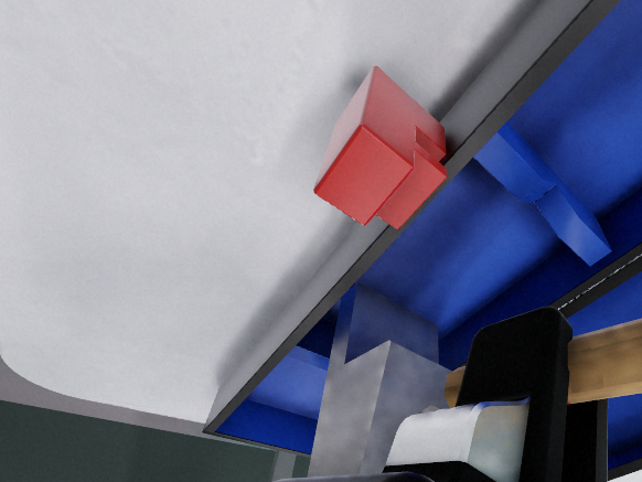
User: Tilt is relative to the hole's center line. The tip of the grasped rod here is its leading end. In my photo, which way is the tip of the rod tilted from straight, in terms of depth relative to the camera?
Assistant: Toward the camera

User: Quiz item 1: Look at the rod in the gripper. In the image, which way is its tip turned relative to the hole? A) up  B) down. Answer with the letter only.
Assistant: A

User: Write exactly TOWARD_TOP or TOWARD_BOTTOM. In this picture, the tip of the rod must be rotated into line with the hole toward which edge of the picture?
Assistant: TOWARD_BOTTOM

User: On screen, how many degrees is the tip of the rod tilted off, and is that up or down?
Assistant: 4°, up

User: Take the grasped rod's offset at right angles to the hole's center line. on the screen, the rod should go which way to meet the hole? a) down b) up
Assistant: a

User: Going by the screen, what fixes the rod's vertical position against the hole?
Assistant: Bring it lower
